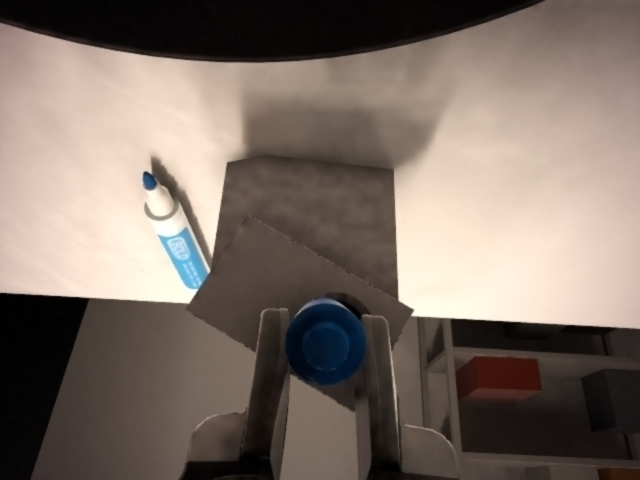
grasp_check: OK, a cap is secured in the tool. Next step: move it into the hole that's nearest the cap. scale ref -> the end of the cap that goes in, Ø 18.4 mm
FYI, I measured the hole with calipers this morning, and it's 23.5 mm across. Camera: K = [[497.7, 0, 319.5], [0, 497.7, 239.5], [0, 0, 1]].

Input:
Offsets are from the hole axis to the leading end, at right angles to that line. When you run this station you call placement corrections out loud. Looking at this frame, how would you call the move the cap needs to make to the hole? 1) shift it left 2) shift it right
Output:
2
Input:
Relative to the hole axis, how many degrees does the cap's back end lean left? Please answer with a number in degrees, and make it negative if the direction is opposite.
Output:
0
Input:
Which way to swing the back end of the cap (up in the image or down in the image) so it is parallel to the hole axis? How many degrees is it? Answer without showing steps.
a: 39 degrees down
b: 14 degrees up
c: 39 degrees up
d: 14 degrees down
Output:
b
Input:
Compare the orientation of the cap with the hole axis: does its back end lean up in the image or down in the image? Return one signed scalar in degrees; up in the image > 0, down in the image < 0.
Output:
-14
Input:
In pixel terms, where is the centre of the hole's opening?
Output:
(336, 330)
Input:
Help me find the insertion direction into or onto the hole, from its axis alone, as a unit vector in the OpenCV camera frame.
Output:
[-0.02, 0.26, 0.97]
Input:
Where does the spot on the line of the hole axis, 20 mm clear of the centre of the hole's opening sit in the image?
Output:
(339, 324)
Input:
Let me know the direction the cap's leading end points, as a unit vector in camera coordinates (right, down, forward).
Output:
[-0.01, 0.01, 1.00]
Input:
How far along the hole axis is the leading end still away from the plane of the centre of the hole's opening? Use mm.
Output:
Hard to tell from nearly end-on: about 5 to 21 mm. A look from the side would settle it.
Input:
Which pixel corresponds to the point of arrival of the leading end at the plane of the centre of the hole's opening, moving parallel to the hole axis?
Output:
(322, 332)
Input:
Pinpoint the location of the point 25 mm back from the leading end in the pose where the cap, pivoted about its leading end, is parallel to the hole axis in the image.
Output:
(326, 318)
